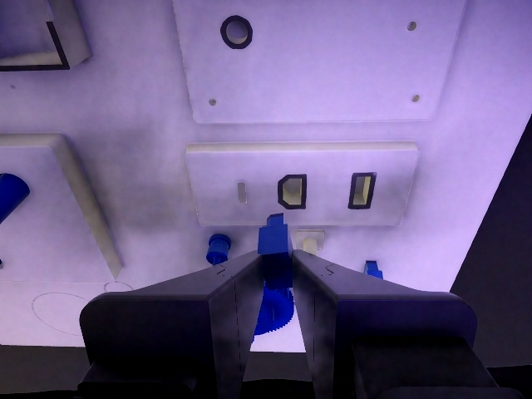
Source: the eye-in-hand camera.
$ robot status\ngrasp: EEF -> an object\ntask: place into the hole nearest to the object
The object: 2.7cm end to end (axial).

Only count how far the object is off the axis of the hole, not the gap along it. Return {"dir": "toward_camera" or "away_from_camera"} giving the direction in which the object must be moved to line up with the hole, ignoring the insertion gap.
{"dir": "away_from_camera"}
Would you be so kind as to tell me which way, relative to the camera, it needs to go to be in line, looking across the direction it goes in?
Away from the camera
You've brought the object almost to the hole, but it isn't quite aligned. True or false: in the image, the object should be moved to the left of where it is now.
False
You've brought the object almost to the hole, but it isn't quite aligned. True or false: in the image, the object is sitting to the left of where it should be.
True
